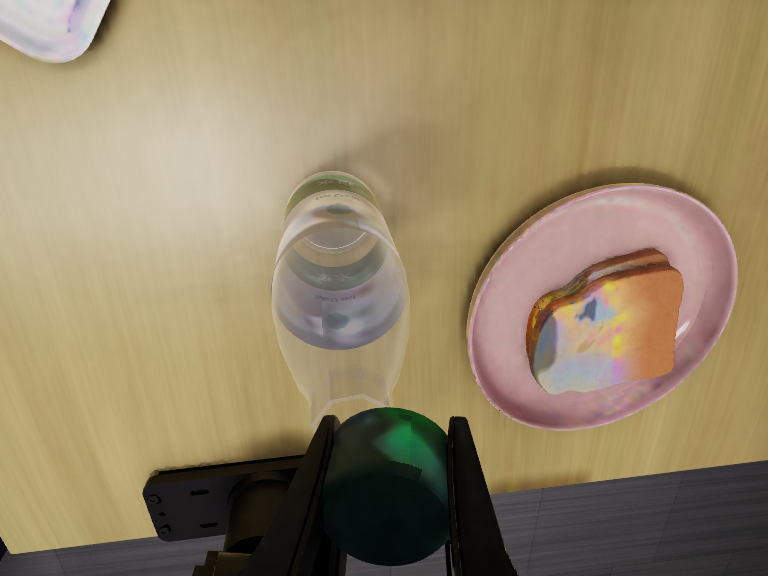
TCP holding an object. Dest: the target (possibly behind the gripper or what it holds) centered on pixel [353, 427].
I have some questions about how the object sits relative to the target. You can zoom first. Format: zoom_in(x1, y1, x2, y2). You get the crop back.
zoom_in(250, 280, 520, 550)
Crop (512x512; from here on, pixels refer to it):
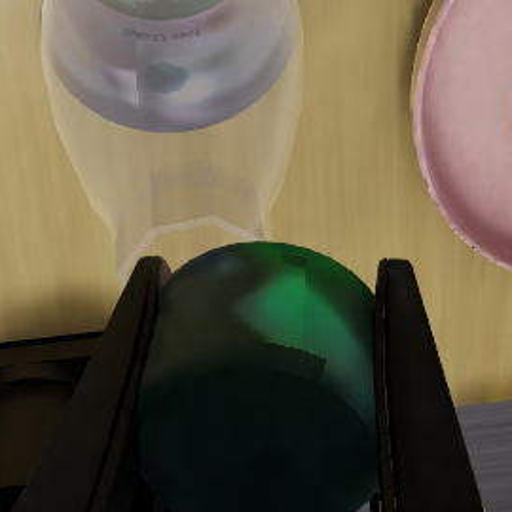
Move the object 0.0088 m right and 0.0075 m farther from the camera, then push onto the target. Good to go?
Not yet. That move goes the wrong way. Swing the object's back end 11 degrees right and 4 degrees farther from the camera, pivoting on its leading end. Move the object 0.0088 m left and 0.0075 m farther from the camera. Then slide it straight on.
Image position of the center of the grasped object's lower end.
(267, 341)
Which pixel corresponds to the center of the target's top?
(196, 280)
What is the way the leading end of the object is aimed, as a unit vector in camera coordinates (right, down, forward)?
[0.07, -0.39, 0.92]
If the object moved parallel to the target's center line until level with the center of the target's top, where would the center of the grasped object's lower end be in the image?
(247, 233)
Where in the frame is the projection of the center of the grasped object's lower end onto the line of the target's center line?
(207, 392)
